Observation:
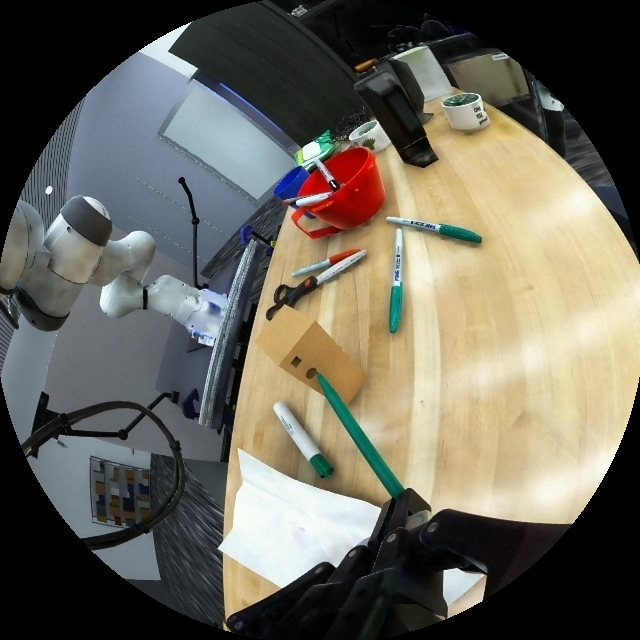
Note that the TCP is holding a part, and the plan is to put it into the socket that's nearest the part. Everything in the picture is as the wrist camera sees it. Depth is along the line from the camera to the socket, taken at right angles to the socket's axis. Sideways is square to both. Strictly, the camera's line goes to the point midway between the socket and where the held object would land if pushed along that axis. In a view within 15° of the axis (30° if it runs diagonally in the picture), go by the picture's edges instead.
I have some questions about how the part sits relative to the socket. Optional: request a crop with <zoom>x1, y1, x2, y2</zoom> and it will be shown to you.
<zoom>270, 330, 370, 430</zoom>
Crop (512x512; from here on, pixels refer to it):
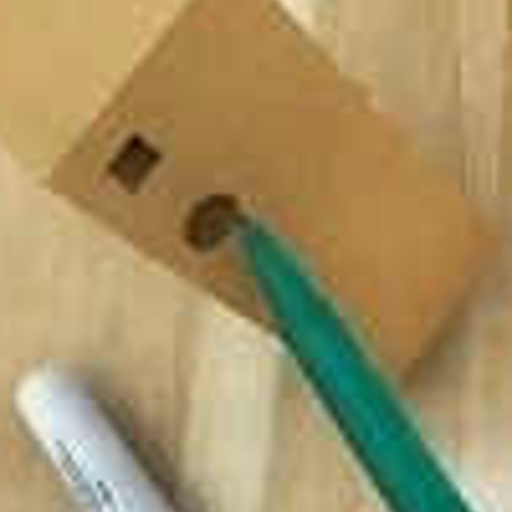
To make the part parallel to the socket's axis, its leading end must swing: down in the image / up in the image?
down
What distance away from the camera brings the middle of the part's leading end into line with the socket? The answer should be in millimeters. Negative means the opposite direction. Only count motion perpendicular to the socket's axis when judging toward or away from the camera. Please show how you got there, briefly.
Leading end at [239, 215], socket at [211, 222]
Gap along the axis ≈ 2.8 mm
Pushed straight in, it lands at [228, 206]
Its miss has a component of 3.1 px away from the camera
Scale that way ≈ 4.43 px/mm
Offset = 3.1 / 4.43 = 0.7 mm
Answer: -0.7
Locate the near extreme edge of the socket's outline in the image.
[193, 208]
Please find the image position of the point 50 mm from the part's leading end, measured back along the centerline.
[407, 475]
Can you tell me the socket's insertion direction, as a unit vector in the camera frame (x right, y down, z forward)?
[-0.60, -0.30, 0.74]
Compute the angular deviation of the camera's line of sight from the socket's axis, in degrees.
48 degrees
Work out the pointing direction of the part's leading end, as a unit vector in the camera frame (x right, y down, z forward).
[-0.43, -0.51, 0.74]
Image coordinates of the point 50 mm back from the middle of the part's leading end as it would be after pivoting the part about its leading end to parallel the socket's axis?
[478, 396]
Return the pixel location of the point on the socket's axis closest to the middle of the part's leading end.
[222, 230]
